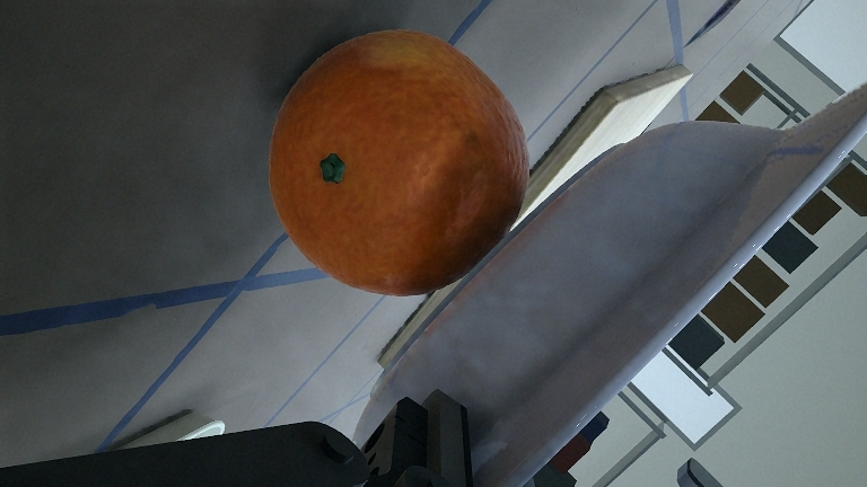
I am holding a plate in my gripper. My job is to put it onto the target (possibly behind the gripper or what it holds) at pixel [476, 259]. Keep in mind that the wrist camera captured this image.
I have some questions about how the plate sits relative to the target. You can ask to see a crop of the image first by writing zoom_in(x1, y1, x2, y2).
zoom_in(240, 47, 680, 487)
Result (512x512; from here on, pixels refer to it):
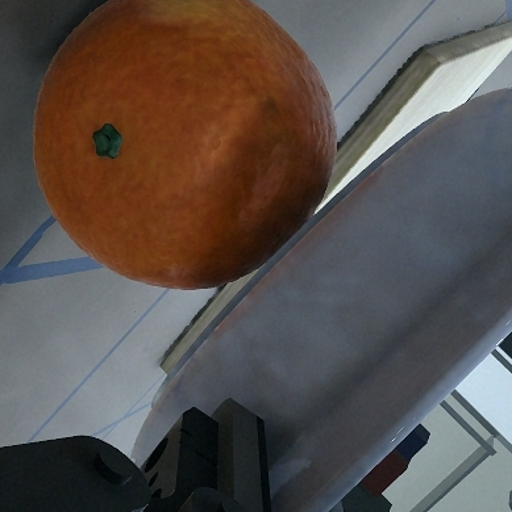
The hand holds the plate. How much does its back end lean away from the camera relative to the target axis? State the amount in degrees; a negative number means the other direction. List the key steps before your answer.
If it were straight, the plate would be seen about 84° from end-on
It's seen about 84° from end-on
Its back end leans 84 - 84 = 0°
Final answer: 0
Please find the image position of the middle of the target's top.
(274, 247)
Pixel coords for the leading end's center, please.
(301, 264)
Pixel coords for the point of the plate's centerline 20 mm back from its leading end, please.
(359, 321)
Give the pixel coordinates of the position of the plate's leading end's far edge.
(314, 277)
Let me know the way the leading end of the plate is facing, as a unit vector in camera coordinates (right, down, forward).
[-0.69, -0.70, 0.18]
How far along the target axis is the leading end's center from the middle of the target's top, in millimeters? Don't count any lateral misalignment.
8.1 mm
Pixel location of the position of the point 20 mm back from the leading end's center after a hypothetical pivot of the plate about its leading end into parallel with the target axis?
(359, 321)
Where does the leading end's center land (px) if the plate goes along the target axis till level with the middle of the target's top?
(279, 241)
